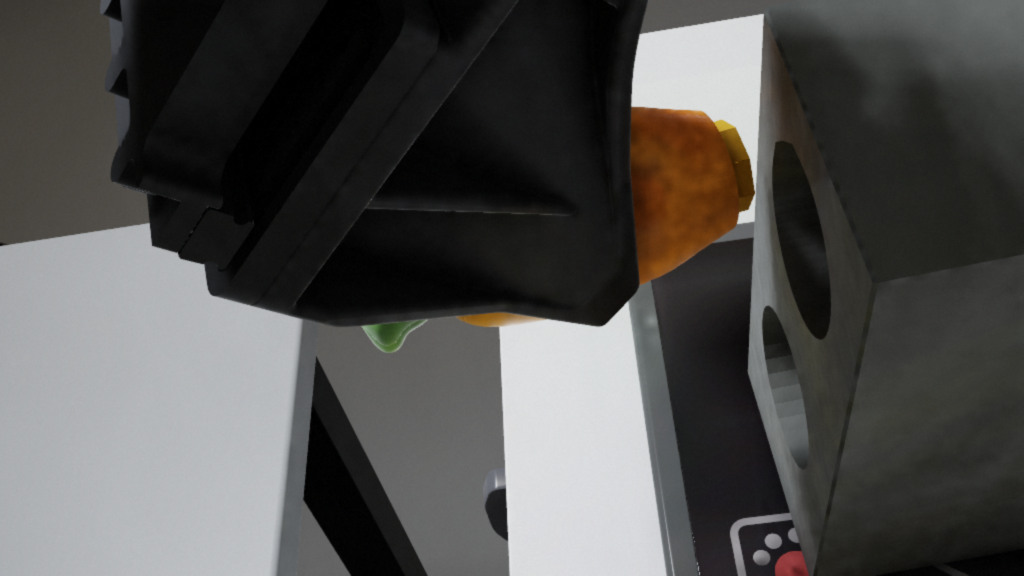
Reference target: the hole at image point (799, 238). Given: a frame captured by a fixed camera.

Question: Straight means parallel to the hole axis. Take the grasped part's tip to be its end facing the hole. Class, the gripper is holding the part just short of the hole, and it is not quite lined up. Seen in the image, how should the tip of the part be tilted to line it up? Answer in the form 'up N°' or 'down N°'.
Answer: down 4.3°
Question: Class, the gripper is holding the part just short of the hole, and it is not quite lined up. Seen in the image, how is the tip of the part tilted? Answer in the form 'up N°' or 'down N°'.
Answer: up 4.3°
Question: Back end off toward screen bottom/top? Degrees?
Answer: Toward screen bottom, 4.3°
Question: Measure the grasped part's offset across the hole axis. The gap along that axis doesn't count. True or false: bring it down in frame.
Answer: True
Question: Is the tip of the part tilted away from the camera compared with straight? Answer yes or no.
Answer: yes
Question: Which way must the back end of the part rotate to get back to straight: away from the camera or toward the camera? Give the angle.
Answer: Away from the camera, 8.1°
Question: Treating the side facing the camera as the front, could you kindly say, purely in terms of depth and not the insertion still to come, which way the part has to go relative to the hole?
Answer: Toward the front
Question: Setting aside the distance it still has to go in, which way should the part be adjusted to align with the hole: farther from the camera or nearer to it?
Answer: Nearer
